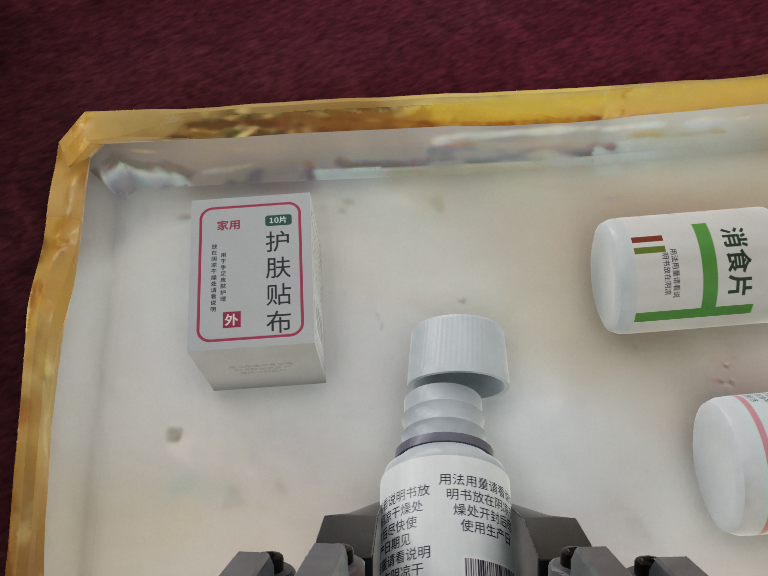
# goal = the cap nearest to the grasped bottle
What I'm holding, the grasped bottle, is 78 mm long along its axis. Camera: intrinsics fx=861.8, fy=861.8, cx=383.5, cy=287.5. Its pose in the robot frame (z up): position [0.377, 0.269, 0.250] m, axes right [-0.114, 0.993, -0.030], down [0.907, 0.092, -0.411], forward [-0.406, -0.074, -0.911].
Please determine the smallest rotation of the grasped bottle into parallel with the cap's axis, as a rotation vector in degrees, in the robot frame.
[-1, 14, 0]
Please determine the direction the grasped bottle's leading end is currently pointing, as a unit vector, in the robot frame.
[-0.97, -0.10, -0.24]
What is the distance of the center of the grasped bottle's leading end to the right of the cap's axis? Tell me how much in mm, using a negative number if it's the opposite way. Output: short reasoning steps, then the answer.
Leading end at [442, 403], cap at [458, 387]
Gap along the axis ≈ 4.6 mm
Pushed straight in, it lands at [442, 387]
Its miss has a component of 15.8 px left
Scale that way ≈ 3.61 px/mm
Offset = 15.8 / 3.61 = 4.4 mm
Answer: -4.4
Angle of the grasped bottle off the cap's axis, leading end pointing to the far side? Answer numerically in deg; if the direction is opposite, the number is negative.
14
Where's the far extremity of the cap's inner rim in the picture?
[458, 400]
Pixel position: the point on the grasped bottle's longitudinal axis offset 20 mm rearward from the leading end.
[444, 469]
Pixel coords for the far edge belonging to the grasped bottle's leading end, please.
[443, 422]
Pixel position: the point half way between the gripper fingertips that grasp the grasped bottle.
[444, 513]
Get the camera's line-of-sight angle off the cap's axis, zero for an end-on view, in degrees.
72
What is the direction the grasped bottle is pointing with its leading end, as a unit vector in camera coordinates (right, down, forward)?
[0.02, -0.79, 0.62]
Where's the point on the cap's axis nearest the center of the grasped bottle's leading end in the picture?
[458, 403]
